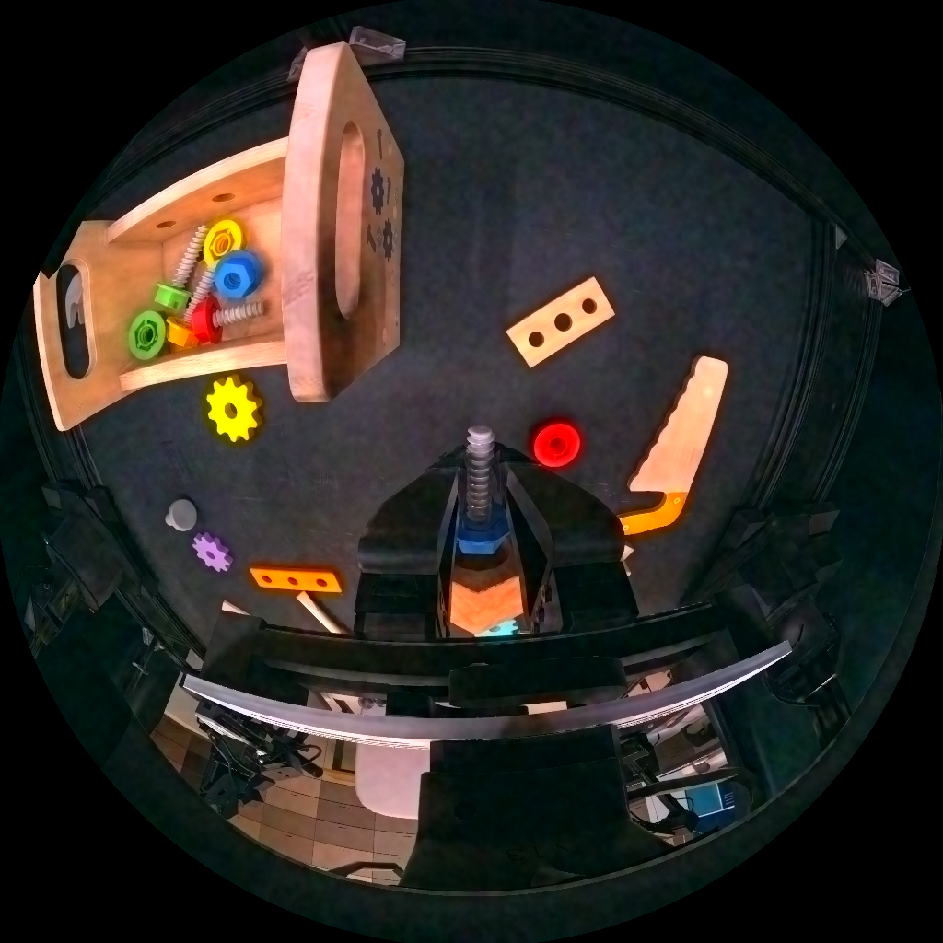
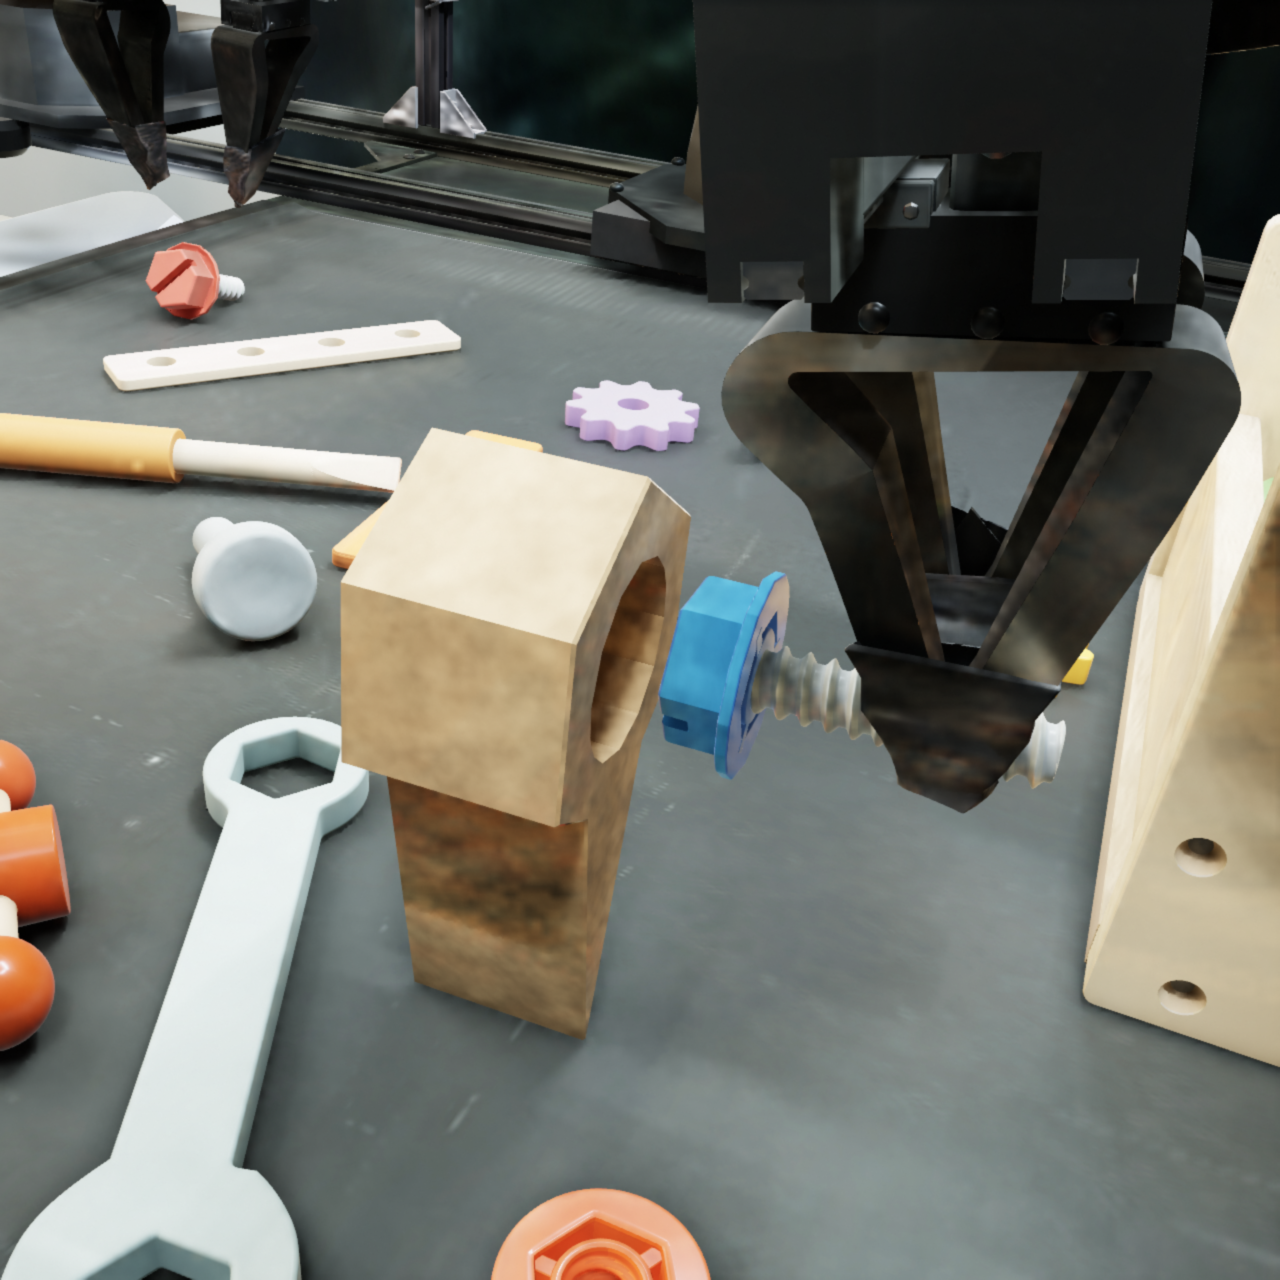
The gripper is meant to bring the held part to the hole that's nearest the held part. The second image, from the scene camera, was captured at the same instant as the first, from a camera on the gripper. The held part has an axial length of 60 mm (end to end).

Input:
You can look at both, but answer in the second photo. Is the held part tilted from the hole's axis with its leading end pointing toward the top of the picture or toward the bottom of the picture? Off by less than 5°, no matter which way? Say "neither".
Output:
neither
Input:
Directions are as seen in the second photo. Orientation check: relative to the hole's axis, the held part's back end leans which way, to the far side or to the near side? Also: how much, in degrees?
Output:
near side, 0.6°
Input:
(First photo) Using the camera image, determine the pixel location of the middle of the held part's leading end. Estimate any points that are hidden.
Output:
(478, 538)
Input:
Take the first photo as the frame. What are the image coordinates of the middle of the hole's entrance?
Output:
(478, 546)
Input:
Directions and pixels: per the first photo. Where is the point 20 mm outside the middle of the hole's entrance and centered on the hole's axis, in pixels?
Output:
(478, 518)
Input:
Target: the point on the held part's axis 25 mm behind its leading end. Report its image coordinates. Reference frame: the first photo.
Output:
(479, 498)
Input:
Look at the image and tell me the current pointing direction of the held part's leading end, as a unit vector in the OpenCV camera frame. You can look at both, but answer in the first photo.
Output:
[-0.01, 0.86, 0.51]
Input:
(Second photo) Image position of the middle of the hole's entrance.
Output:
(630, 659)
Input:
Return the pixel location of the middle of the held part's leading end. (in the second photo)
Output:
(683, 657)
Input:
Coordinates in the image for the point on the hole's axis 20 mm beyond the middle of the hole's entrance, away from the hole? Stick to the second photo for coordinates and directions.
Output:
(745, 690)
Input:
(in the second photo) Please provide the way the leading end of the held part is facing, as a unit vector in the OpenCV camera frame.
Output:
[-0.94, -0.24, 0.26]
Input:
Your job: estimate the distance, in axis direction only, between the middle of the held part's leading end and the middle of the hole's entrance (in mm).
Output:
9.1 mm
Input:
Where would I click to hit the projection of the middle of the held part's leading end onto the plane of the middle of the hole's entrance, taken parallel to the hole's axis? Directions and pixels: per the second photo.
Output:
(632, 643)
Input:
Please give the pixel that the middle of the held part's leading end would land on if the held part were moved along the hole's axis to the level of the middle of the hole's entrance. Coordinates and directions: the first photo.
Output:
(478, 550)
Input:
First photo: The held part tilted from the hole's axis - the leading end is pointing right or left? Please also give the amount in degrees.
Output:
left, 0.5°
